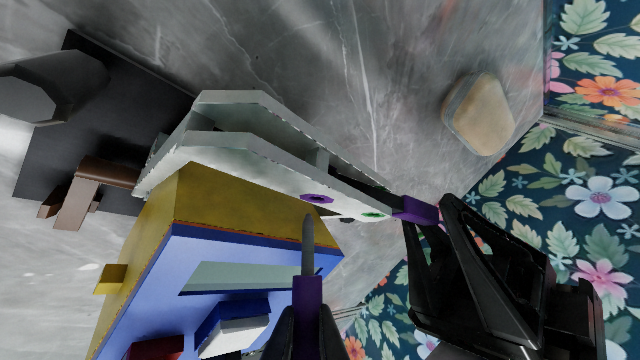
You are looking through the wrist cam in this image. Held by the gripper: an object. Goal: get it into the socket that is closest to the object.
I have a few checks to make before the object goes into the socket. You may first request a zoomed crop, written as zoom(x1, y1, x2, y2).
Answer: zoom(260, 180, 360, 280)
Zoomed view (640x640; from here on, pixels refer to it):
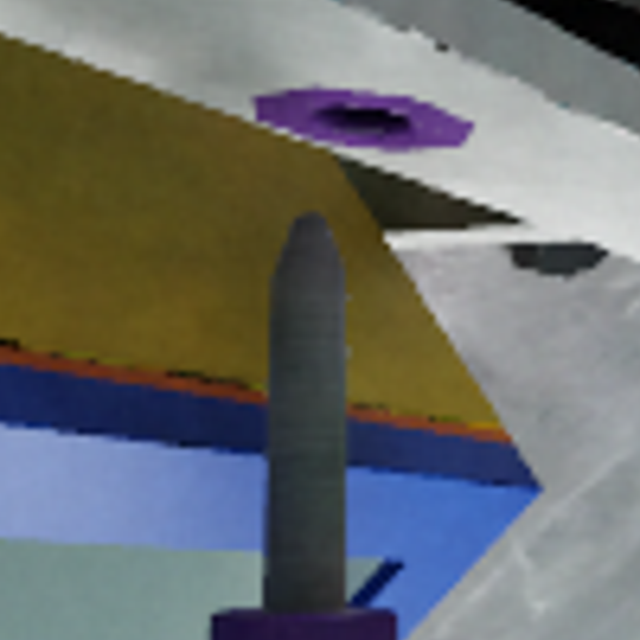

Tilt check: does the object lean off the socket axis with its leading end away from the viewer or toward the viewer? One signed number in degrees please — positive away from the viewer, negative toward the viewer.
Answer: +2

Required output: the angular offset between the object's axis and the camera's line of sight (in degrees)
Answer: 77

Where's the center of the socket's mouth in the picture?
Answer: (362, 121)

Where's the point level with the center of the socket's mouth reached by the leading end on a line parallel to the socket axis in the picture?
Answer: (321, 127)

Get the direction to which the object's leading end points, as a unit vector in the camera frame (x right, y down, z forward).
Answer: [-0.01, -0.93, 0.37]

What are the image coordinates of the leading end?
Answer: (310, 215)

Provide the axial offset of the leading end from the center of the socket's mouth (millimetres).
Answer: 7

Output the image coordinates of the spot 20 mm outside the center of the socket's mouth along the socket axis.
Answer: (330, 385)

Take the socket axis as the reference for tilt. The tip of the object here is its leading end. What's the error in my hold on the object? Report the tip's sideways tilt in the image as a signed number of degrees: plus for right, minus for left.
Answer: -7°

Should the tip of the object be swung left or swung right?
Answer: It should be swung right.

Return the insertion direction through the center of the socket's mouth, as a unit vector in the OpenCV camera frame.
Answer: [0.11, -0.93, 0.35]

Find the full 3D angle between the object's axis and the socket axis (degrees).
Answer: 7
